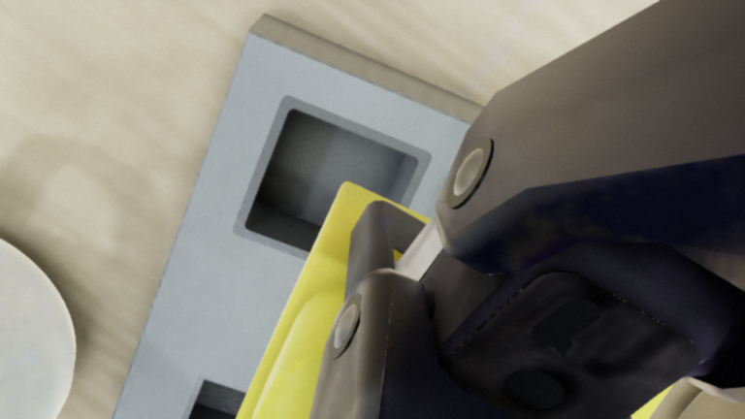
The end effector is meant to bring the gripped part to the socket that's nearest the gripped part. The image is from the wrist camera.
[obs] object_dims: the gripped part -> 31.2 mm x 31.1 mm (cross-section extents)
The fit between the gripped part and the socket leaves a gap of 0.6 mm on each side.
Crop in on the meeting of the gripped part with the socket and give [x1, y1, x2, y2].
[180, 19, 580, 419]
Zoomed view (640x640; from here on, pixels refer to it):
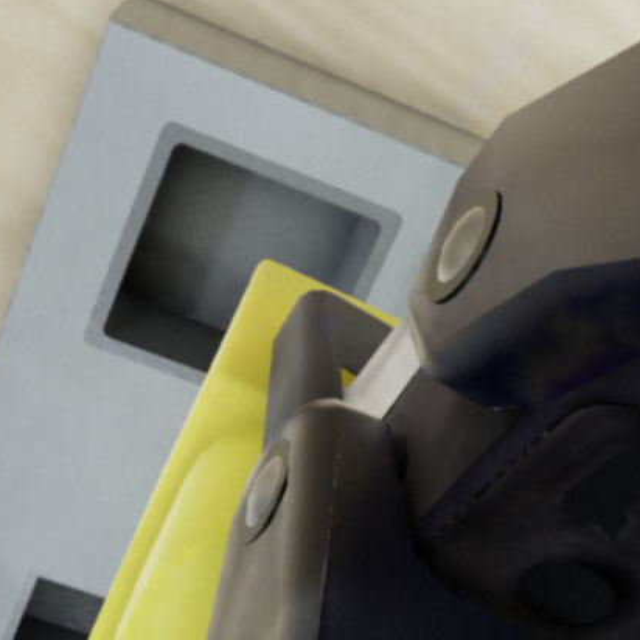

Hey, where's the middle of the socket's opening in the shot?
[240, 280]

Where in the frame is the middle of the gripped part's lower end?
[327, 423]

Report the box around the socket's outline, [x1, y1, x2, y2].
[100, 140, 385, 407]

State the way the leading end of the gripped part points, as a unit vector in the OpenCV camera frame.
[0.06, -0.28, 0.96]

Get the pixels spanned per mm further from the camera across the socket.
6.3

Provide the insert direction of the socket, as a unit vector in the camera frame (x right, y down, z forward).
[-0.03, -0.38, 0.93]

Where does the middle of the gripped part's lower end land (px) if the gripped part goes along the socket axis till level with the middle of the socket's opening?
[316, 308]

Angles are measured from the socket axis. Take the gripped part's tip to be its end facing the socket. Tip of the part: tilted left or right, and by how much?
Right by 5°

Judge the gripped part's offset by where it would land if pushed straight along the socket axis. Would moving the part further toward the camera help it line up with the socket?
Yes

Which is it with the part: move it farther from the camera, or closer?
Move it closer to the camera, 5 mm.

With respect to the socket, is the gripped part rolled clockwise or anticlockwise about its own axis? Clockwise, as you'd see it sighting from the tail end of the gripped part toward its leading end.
Clockwise

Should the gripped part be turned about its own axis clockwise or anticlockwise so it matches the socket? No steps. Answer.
Anticlockwise

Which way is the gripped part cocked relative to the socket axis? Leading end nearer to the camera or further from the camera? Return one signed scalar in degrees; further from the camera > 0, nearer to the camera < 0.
+6

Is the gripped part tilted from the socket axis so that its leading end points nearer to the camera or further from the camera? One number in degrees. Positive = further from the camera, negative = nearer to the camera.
+6
